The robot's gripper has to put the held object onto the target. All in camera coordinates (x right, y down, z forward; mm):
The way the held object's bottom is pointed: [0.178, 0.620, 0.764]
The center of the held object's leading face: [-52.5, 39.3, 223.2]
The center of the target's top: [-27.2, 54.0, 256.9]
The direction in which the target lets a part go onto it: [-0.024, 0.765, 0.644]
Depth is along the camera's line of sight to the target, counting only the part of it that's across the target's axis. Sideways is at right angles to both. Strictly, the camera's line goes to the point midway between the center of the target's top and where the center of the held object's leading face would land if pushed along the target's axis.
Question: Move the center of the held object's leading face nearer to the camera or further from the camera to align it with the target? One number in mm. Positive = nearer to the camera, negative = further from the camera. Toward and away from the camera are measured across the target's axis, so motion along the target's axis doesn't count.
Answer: -10.1
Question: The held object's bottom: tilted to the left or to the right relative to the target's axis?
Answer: right
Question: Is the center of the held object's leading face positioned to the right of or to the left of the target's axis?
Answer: left
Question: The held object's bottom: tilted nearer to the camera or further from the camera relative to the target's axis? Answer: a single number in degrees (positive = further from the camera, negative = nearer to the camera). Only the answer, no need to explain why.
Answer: +8
